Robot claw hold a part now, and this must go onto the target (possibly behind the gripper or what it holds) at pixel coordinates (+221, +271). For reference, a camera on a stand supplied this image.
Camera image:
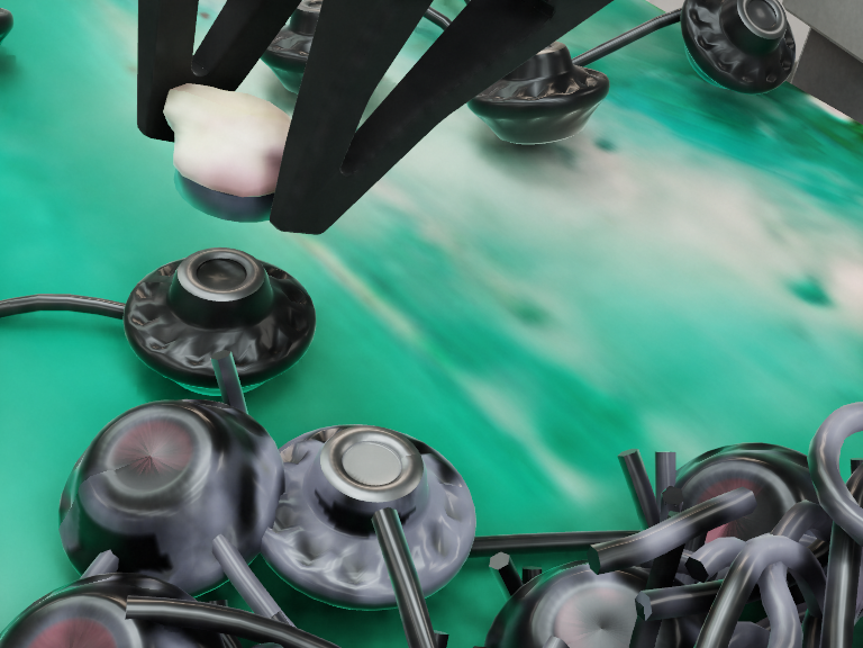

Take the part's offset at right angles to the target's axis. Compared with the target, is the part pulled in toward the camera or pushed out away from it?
Pushed out

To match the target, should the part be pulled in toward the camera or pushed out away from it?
Pulled in

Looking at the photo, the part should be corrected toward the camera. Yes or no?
Yes

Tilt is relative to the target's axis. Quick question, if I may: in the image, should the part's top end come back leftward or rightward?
It should come back 6° leftward.

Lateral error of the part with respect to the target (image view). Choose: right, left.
Right

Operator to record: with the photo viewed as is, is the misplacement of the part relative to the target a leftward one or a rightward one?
Rightward
